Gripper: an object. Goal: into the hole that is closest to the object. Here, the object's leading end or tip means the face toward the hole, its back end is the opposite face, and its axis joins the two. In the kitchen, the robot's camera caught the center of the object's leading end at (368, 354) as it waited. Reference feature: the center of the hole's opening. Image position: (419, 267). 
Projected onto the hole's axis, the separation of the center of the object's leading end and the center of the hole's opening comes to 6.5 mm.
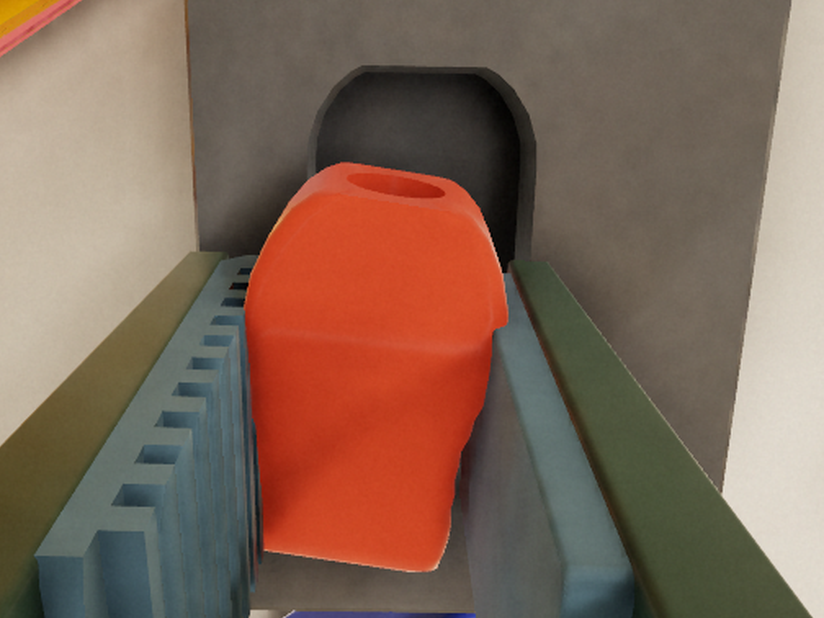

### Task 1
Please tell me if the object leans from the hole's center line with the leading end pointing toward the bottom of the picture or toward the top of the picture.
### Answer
up
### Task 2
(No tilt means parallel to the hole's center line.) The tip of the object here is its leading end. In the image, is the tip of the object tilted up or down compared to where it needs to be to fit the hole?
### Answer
up
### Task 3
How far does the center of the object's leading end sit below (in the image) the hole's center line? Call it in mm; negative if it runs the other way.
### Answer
7
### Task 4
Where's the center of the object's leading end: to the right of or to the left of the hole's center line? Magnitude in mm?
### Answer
left, 5 mm
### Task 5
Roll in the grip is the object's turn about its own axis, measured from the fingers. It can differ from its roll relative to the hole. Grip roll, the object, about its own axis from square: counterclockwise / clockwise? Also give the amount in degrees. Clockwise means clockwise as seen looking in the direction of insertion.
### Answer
clockwise, 7°
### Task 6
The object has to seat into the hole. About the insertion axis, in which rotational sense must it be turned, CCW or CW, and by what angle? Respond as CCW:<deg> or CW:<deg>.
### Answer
CCW:8
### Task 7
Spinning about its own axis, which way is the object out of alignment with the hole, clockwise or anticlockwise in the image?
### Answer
It's out clockwise.
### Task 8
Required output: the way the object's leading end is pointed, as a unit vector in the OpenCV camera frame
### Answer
[0.03, -0.42, 0.91]
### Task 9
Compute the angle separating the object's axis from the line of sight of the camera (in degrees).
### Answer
21°
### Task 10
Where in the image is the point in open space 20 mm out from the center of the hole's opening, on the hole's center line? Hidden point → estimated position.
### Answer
(427, 305)
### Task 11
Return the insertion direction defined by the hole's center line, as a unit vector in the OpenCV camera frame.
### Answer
[0.00, -0.31, 0.95]
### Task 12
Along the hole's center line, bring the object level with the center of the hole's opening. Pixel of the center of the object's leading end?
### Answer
(369, 338)
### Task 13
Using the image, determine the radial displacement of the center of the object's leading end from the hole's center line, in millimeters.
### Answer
9 mm
